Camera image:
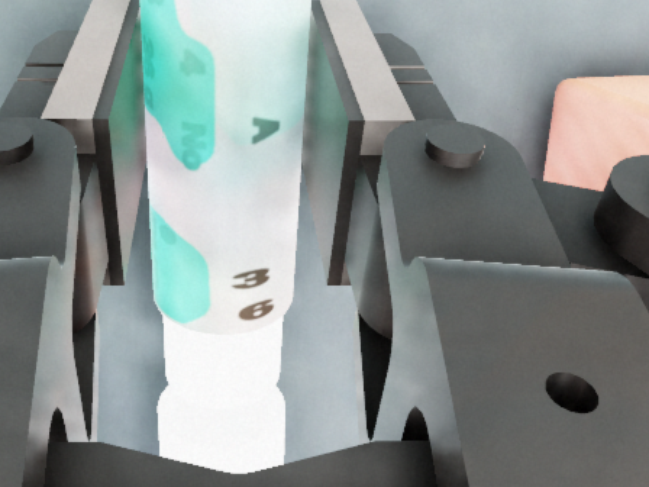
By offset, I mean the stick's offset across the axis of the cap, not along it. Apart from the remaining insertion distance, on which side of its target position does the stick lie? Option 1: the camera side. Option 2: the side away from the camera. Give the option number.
1
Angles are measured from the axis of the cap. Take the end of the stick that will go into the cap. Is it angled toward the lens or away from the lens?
Away from the lens
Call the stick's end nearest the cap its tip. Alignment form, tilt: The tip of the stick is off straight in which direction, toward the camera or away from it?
The tip is off straight by 7.0° away from the camera.
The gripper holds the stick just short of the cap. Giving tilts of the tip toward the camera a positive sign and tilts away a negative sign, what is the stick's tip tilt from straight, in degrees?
-7.0°
